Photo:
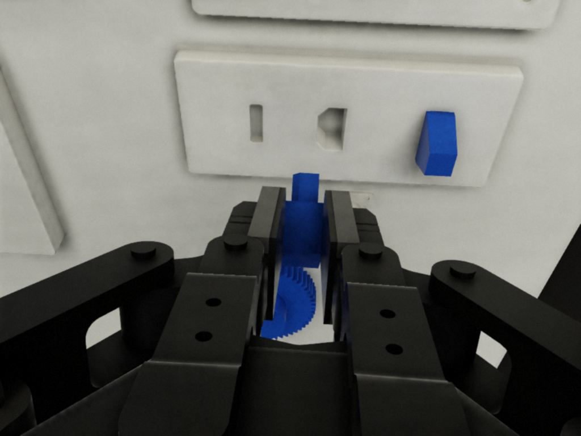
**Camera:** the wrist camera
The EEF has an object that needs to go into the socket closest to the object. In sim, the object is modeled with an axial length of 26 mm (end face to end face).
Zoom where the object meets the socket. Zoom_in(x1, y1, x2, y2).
zoom_in(190, 70, 420, 300)
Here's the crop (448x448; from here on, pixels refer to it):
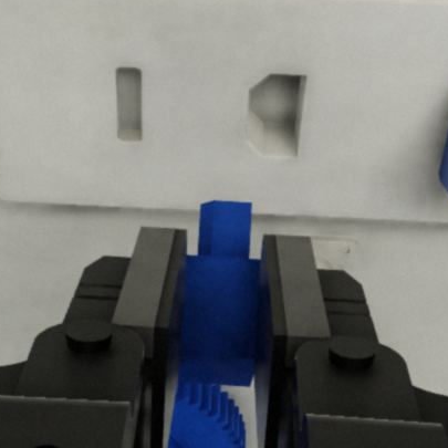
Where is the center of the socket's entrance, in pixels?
(274, 117)
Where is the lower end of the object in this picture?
(224, 219)
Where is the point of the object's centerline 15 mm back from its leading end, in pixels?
(219, 306)
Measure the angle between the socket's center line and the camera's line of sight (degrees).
36 degrees
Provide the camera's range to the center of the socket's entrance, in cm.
20.0 cm
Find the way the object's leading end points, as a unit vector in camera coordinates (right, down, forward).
[0.06, -0.96, 0.29]
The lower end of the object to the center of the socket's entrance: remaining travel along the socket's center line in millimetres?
30 mm
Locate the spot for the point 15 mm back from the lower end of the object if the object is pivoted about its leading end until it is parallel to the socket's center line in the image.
(221, 282)
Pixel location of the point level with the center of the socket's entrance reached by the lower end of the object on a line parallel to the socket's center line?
(228, 113)
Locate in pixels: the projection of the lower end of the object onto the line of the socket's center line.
(275, 223)
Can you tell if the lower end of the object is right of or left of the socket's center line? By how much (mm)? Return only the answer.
left, 9 mm
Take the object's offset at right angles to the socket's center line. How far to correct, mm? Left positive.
-9 mm
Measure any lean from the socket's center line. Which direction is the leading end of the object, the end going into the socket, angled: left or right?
right
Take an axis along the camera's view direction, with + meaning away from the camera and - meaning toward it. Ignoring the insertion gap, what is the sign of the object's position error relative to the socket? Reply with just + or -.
-
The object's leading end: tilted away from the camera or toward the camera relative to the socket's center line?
toward
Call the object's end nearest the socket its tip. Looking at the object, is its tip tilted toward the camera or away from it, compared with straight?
toward
